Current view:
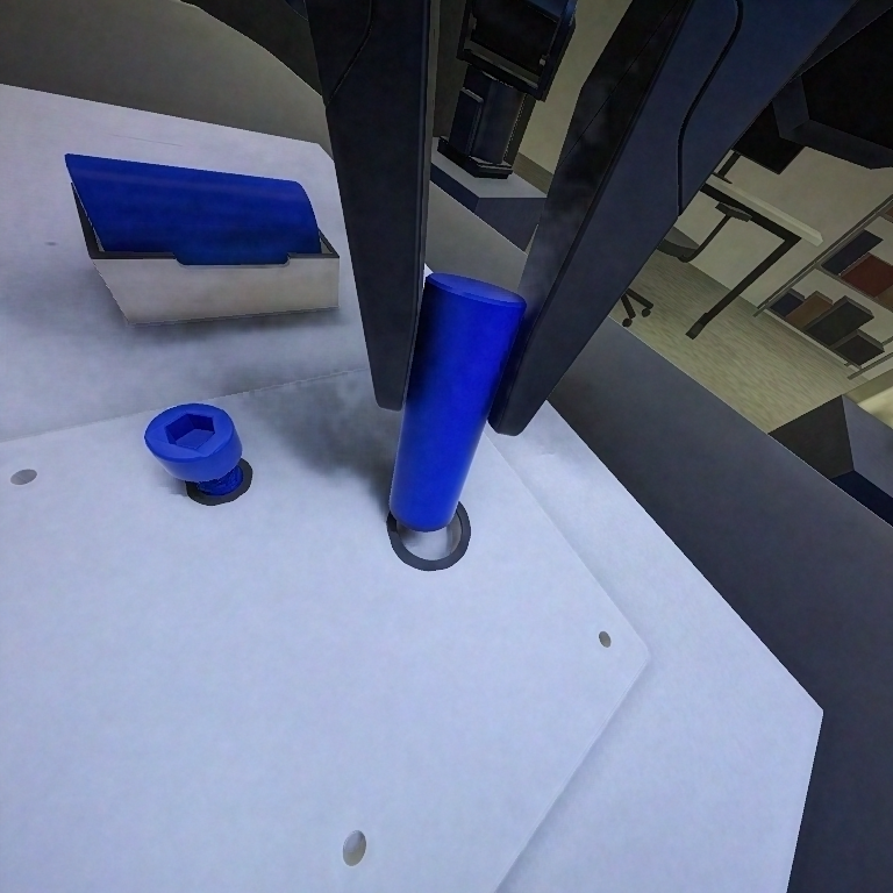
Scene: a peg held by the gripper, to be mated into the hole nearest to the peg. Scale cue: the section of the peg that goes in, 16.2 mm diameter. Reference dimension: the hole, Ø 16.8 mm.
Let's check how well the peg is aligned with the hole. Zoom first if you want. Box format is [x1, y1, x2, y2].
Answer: [180, 150, 640, 610]
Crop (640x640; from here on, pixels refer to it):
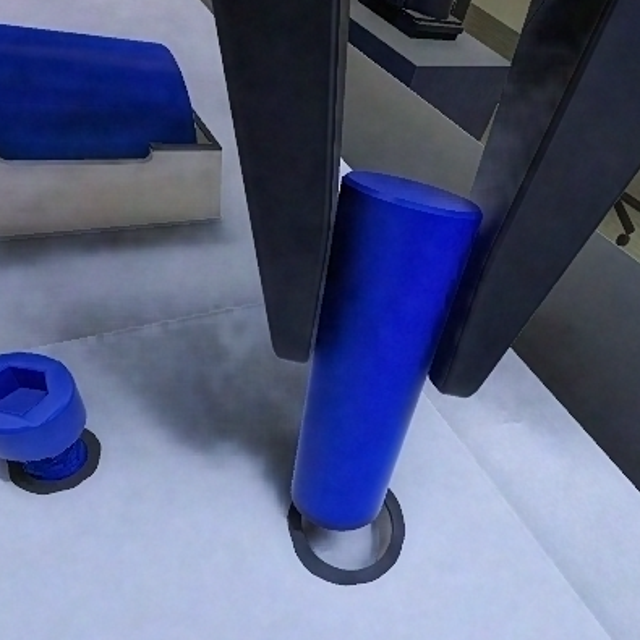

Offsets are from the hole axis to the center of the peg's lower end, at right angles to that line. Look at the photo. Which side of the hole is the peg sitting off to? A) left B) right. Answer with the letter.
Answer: A

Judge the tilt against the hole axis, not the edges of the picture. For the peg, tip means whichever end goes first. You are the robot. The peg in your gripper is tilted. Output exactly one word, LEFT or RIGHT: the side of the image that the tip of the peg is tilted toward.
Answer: RIGHT

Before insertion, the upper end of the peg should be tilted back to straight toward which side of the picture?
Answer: Right

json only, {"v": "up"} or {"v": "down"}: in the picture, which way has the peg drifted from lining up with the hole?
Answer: {"v": "up"}

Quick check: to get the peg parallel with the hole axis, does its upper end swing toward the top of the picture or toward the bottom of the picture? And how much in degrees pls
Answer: down, 18 deg

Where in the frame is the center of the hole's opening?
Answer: [348, 521]

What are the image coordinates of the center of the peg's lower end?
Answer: [336, 495]

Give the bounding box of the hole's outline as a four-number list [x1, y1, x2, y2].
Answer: [301, 478, 392, 569]

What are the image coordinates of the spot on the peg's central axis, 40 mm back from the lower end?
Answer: [393, 276]

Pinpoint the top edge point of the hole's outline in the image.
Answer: [350, 478]

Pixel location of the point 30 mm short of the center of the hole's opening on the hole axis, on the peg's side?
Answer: [408, 439]

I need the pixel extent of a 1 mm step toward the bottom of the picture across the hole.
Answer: 5.3

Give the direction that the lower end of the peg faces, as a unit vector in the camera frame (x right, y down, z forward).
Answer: [-0.22, 0.79, 0.58]

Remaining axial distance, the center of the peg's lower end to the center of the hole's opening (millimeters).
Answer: 3.8 mm

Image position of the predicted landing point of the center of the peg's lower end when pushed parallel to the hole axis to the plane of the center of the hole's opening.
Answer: [331, 503]

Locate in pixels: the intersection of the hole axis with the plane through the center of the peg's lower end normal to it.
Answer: [354, 513]
